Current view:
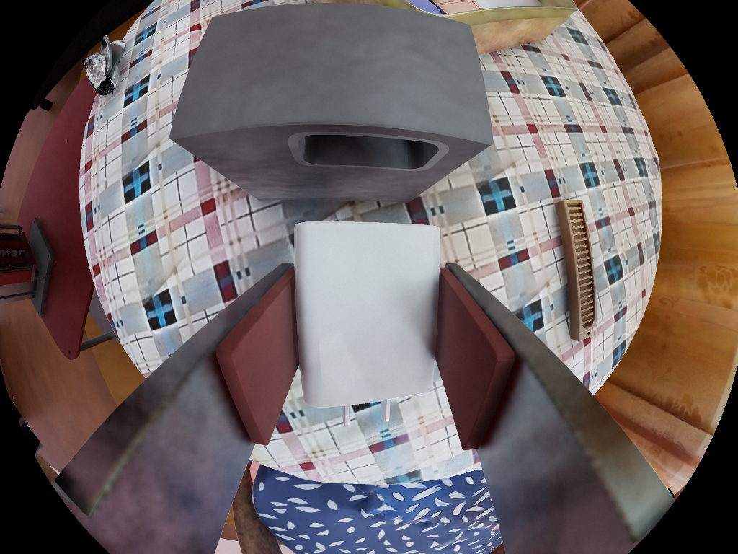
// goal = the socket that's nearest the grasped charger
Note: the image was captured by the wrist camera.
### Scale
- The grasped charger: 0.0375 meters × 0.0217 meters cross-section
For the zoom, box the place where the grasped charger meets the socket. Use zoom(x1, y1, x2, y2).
zoom(160, 70, 580, 490)
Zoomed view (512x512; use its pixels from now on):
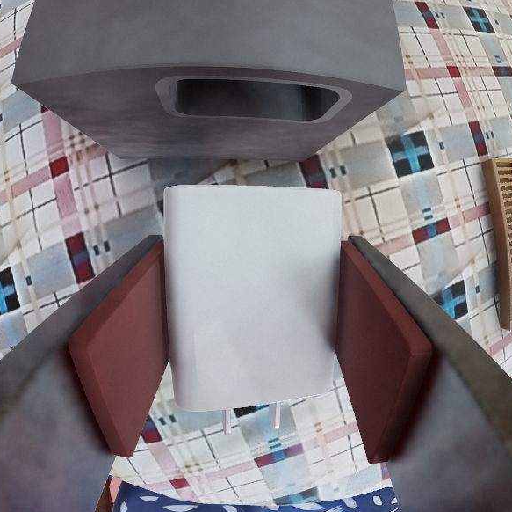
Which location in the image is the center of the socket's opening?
(252,101)
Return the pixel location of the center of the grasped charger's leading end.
(250,190)
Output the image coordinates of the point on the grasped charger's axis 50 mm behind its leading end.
(250,397)
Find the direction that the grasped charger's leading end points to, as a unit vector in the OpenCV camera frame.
[0.00, -1.00, -0.09]
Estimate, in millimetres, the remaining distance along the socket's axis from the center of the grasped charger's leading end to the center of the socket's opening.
22.1 mm
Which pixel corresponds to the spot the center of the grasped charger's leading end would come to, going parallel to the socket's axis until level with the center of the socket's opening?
(252,97)
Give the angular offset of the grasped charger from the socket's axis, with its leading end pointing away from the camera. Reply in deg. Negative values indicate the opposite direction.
-1
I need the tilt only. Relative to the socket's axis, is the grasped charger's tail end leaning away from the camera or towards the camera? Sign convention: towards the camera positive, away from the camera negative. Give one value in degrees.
-1
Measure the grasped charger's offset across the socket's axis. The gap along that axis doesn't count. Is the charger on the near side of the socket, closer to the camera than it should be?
Yes
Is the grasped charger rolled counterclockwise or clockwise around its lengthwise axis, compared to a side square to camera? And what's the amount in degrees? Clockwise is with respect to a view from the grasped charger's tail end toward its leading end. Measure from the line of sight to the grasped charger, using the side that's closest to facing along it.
clockwise, 14°
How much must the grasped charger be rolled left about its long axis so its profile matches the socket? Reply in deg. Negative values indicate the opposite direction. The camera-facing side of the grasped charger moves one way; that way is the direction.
7
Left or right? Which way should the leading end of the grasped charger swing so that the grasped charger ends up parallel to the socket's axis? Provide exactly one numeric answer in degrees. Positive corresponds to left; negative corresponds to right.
-1
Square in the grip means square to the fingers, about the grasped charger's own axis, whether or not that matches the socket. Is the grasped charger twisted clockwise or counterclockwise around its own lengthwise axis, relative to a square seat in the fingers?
clockwise
